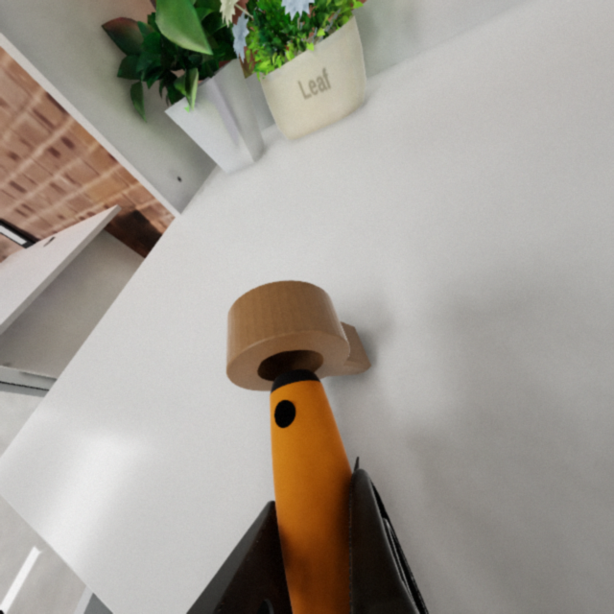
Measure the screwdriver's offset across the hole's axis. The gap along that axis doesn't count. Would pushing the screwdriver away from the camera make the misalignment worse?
Yes
